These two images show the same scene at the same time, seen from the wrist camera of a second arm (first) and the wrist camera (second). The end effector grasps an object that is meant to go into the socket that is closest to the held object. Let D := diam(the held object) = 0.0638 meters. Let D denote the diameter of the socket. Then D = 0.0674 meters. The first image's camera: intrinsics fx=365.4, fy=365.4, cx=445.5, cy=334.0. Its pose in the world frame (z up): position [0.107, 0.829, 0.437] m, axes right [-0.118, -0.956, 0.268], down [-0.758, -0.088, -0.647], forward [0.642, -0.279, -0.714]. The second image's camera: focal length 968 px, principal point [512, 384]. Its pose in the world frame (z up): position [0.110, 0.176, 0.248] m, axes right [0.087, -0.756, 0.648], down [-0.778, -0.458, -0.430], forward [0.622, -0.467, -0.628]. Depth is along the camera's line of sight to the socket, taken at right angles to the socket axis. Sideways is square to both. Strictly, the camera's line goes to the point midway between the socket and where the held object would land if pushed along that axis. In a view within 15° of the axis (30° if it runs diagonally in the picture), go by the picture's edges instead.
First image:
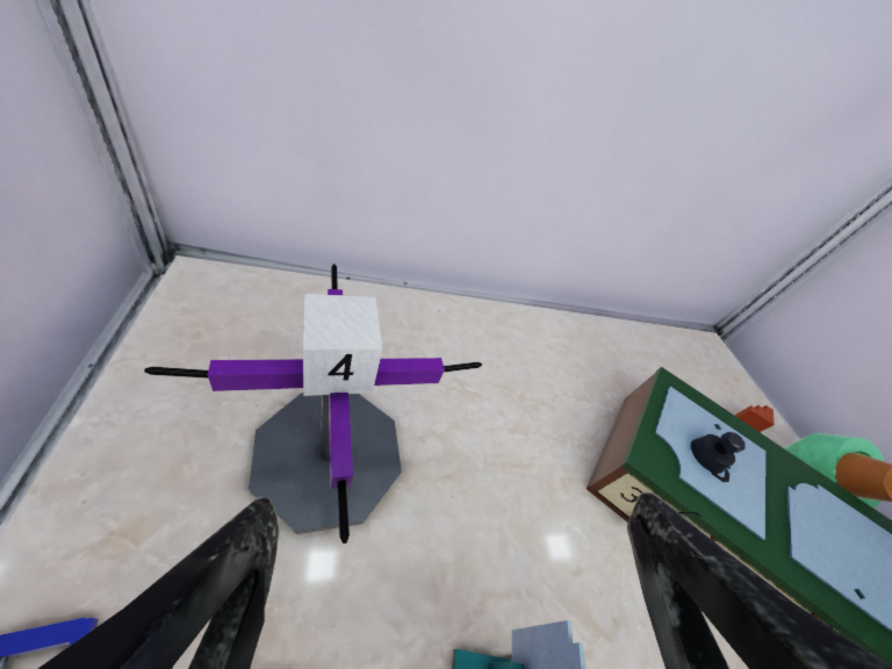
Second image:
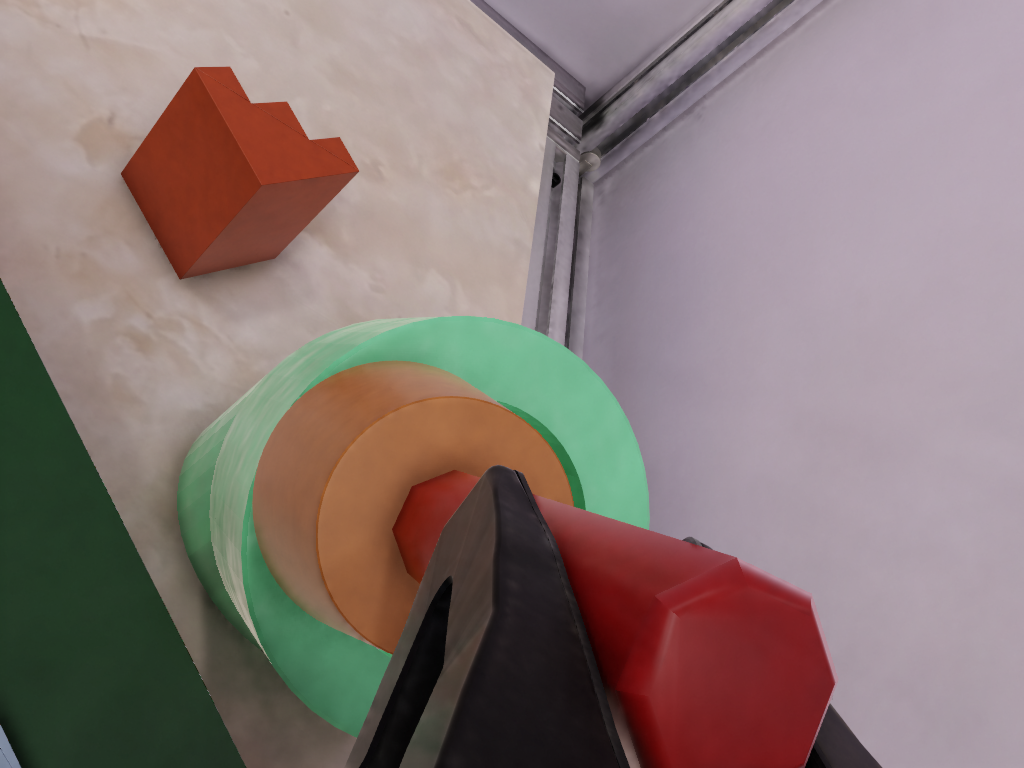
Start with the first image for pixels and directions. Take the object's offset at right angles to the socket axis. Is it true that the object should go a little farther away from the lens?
Yes
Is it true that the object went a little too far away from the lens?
No
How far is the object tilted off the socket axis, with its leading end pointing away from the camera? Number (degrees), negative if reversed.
8
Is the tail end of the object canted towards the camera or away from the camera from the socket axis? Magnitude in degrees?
8° towards
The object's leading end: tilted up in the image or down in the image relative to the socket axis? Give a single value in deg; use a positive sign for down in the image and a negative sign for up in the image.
-2
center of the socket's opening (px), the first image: [862, 474]
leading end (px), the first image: [855, 474]
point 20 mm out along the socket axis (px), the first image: [880, 477]
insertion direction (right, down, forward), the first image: [-0.21, 0.11, 0.97]
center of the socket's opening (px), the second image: [465, 535]
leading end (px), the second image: [395, 498]
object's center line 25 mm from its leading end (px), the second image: [418, 511]
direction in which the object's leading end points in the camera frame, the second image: [-0.31, 0.01, 0.95]
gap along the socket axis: 5 mm
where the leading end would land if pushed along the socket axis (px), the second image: [389, 495]
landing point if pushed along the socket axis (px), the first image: [851, 473]
